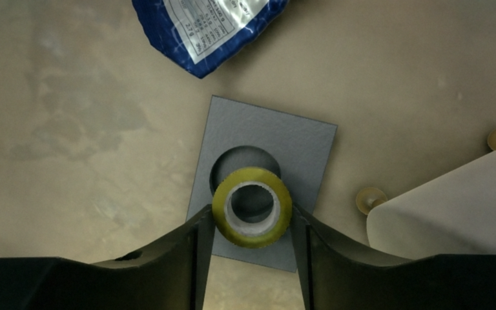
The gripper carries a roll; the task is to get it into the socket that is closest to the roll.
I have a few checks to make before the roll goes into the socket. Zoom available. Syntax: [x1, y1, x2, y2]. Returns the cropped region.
[170, 120, 330, 280]
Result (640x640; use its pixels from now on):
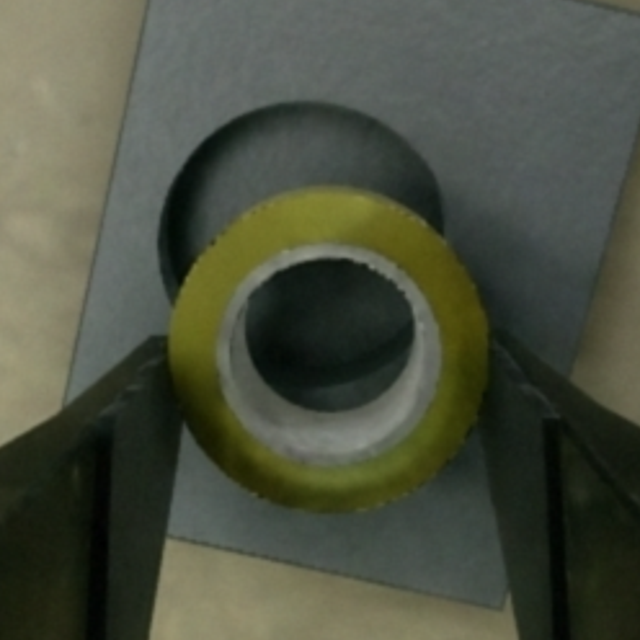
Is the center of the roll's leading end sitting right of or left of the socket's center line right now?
Right
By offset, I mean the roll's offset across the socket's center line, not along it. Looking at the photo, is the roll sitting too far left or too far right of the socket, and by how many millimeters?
Too far right, 4.1 mm
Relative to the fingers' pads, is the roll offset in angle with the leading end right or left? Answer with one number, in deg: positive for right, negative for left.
0
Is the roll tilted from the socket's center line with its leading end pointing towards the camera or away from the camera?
Away
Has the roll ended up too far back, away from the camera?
Yes
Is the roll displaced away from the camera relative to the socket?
Yes
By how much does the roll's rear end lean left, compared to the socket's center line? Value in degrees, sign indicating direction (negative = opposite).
2
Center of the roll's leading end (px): (329, 327)
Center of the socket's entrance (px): (304, 248)
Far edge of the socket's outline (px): (307, 388)
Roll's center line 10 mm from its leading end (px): (328, 342)
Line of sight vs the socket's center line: 15 degrees
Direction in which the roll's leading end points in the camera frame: [0.03, -0.02, 1.00]
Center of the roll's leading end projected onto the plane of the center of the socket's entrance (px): (328, 307)
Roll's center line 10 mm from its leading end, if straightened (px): (330, 349)
